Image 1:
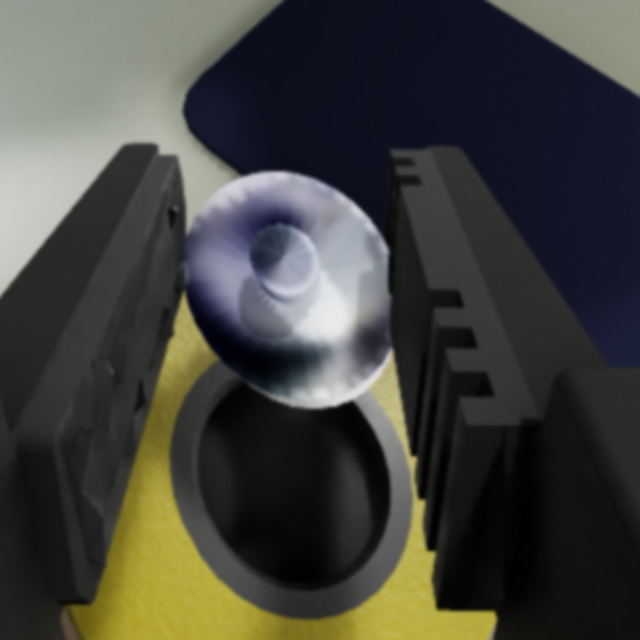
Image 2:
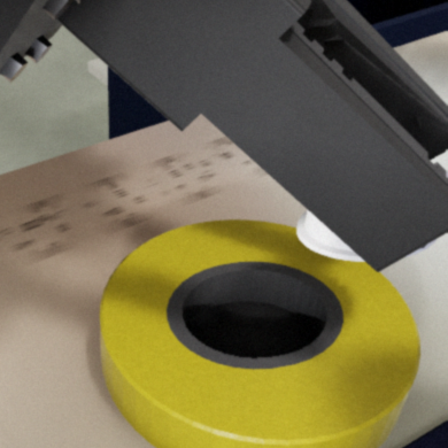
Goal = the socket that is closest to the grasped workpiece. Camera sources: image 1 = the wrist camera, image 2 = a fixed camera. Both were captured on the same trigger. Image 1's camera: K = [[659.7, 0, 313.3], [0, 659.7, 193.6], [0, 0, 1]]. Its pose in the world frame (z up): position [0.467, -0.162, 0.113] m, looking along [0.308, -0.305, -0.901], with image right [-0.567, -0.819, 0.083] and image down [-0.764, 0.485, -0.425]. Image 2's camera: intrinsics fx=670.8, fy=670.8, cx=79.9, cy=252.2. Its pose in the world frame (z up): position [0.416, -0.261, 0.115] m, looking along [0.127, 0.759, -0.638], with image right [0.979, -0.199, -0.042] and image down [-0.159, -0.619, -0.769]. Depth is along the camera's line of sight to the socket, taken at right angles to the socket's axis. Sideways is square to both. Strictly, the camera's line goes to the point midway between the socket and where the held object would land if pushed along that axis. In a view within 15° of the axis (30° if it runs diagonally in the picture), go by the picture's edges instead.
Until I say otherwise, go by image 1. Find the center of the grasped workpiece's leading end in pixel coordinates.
(297, 300)

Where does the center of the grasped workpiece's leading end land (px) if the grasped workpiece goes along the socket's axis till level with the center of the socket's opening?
(286, 348)

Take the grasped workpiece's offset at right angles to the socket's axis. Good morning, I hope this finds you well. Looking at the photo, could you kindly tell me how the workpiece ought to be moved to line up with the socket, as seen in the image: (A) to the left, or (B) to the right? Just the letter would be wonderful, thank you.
B

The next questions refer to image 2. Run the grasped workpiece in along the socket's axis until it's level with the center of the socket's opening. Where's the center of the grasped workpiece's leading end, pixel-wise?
(337, 328)

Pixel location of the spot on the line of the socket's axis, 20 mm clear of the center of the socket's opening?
(266, 236)

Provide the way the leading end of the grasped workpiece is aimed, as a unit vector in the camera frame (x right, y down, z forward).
[0.12, 0.84, 0.53]

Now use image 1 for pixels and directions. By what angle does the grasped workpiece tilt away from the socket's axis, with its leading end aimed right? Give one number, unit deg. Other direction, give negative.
4.9

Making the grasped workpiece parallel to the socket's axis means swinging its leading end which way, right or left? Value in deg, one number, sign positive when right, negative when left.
-4.9

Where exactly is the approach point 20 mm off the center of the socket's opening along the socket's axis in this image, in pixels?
(300, 461)

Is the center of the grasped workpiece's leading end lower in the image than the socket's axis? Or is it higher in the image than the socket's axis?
Higher

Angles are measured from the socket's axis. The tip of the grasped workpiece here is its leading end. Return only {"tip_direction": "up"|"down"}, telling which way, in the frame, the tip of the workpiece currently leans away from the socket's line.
{"tip_direction": "up"}

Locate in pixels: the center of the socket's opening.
(291, 470)

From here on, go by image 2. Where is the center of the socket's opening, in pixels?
(253, 310)

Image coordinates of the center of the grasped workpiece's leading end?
(366, 228)

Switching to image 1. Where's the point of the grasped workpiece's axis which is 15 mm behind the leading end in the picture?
(293, 273)
